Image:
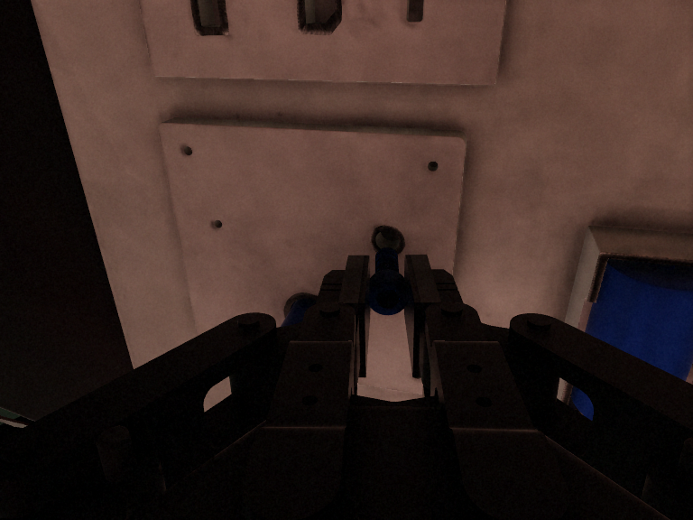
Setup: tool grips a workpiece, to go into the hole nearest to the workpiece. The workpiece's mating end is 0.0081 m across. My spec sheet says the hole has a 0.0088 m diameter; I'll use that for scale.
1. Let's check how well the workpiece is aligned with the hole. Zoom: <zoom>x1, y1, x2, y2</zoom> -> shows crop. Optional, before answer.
<zoom>310, 200, 420, 310</zoom>
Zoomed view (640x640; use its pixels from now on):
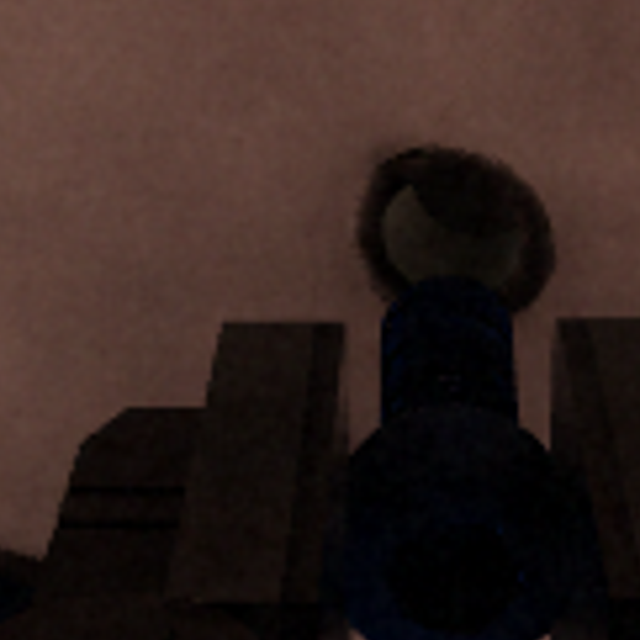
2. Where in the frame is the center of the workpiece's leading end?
[446, 330]
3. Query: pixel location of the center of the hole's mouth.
[451, 239]
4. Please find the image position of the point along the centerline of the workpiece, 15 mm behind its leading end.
[449, 454]
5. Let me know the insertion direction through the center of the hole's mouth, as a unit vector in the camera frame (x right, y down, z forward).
[0.24, -0.46, 0.85]
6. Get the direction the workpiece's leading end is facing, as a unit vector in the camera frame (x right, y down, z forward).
[0.06, -0.48, 0.88]
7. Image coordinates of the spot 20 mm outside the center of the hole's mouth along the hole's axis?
[390, 391]
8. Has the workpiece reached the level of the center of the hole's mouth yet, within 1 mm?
no
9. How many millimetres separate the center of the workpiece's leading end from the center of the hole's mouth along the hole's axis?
4 mm
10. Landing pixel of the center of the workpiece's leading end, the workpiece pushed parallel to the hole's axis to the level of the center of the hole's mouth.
[457, 299]
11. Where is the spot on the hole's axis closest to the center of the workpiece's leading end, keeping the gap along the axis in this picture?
[439, 269]
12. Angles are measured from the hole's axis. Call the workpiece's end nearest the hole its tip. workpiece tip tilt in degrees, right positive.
-10
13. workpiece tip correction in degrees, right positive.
10
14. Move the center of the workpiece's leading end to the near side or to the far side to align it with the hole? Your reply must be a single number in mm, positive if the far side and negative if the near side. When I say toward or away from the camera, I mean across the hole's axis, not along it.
-4
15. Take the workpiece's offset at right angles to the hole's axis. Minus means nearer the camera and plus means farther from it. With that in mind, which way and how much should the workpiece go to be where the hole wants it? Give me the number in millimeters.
-4 mm
